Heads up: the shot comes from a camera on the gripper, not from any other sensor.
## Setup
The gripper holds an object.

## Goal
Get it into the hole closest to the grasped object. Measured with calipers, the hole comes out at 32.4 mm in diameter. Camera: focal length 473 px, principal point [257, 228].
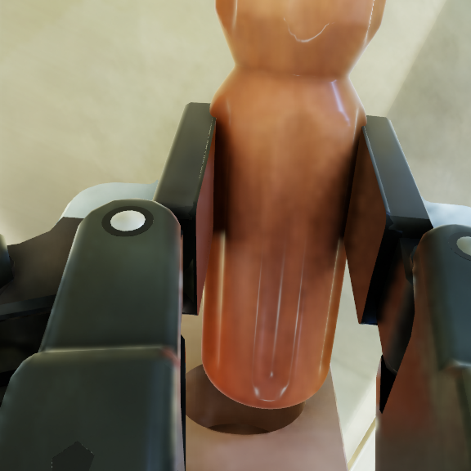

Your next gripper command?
Swing the object's back end 9 deg further from the camera, pivoting on its leading end. Shift the object 5.3 mm to the left and 1.8 mm further from the camera. Then push it straight in.
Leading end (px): [264, 371]
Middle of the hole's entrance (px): [240, 391]
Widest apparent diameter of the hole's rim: 131 px
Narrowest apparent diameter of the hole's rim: 76 px
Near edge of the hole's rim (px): [236, 435]
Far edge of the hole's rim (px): [244, 358]
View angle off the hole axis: 57 deg
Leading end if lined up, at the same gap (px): [242, 365]
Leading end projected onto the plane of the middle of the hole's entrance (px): [262, 397]
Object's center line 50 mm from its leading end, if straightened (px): [280, 164]
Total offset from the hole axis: 5.6 mm
